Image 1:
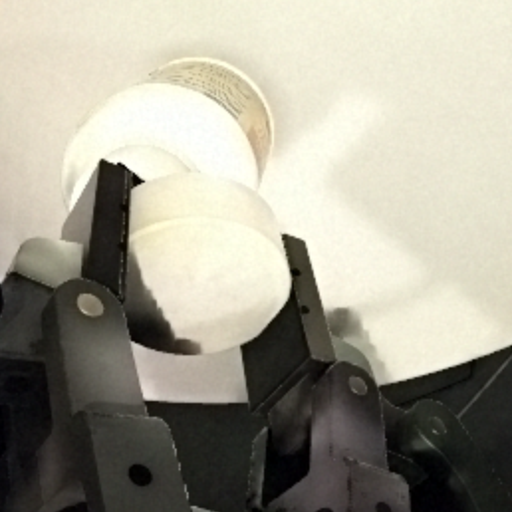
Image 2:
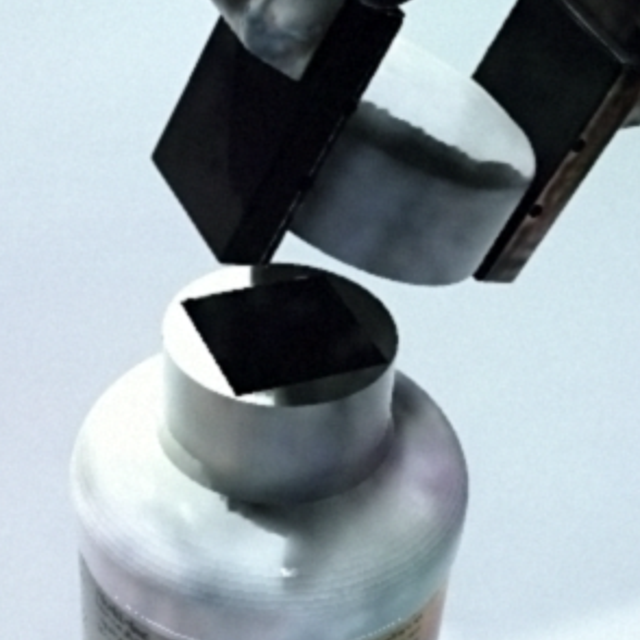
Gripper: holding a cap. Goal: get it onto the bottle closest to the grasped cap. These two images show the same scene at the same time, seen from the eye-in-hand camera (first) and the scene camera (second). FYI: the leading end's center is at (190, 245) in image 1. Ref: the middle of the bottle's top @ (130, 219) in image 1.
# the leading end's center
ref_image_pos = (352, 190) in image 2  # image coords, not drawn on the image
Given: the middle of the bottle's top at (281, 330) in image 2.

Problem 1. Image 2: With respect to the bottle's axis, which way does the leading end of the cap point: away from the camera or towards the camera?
towards
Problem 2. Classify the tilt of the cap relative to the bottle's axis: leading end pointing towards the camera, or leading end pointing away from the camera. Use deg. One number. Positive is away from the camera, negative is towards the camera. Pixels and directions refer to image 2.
-4
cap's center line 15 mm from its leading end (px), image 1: (193, 294)
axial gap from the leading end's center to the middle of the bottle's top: 12.6 mm
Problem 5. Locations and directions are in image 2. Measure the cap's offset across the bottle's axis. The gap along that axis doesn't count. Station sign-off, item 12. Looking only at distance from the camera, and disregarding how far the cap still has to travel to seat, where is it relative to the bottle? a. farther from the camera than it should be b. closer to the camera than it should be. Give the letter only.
a
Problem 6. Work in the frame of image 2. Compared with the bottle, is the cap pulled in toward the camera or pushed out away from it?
Pushed out
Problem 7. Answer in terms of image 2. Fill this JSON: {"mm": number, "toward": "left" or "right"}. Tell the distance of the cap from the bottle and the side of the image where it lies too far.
{"mm": 7.8, "toward": "right"}
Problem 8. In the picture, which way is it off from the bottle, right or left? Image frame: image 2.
right
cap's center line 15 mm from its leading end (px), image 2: (404, 97)
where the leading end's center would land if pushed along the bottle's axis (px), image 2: (345, 267)
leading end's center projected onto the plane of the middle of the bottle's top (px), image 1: (200, 224)
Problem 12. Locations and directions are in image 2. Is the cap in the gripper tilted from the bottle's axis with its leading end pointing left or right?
left
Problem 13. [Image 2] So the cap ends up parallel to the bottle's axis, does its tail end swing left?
yes
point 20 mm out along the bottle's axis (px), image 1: (103, 252)
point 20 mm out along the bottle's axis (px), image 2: (290, 200)
